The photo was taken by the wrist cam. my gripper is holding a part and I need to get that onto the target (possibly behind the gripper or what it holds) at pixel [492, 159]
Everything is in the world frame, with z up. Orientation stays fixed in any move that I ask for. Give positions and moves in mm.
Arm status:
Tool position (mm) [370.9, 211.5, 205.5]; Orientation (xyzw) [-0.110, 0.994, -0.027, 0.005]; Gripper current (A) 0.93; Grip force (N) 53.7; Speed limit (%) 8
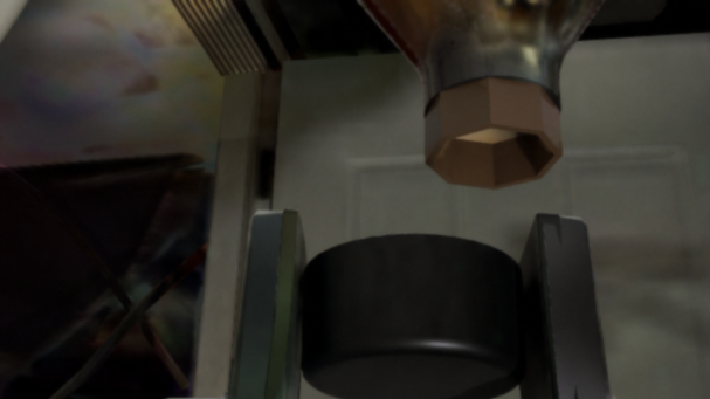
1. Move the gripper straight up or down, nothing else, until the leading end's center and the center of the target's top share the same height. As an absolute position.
[370.9, 211.5, 170.3]

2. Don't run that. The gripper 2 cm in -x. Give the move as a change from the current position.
[-20.0, 0.0, 0.0]
